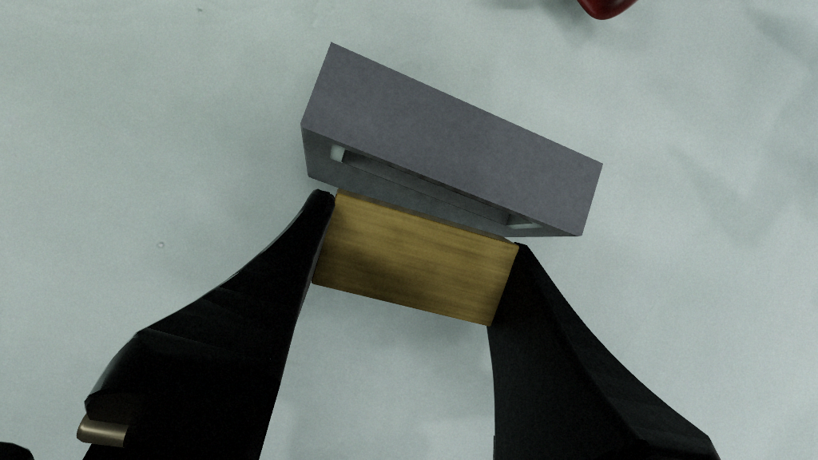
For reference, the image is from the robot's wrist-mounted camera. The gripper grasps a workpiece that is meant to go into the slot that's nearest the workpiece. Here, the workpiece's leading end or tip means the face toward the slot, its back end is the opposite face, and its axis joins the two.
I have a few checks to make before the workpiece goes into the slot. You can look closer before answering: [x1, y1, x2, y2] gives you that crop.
[260, 100, 610, 450]
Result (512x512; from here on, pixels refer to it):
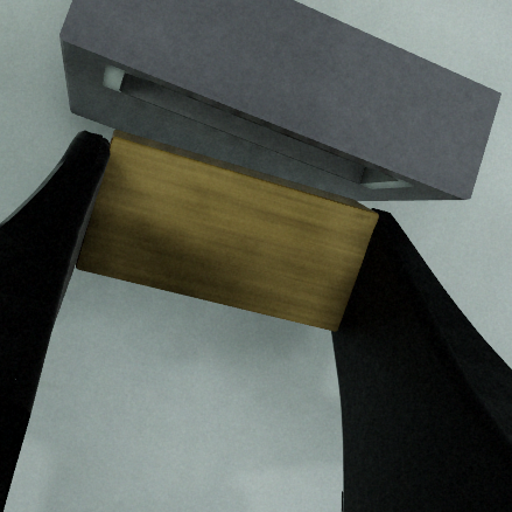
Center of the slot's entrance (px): (256, 134)
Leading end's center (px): (246, 170)
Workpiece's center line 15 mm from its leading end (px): (225, 236)
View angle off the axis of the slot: 78°
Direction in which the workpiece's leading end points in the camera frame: [0.30, -0.94, -0.15]
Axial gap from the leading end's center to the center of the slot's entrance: 8 mm
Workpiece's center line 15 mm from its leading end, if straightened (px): (223, 238)
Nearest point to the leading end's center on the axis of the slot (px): (244, 171)
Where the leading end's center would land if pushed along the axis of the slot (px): (258, 133)
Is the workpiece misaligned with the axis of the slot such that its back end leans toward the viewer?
No
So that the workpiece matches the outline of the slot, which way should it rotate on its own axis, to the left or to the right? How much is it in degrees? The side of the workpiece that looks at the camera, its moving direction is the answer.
0°
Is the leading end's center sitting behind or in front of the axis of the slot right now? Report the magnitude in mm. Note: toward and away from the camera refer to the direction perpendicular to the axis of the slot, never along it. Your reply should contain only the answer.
2 mm in front
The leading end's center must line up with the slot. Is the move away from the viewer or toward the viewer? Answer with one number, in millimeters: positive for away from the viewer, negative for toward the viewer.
2
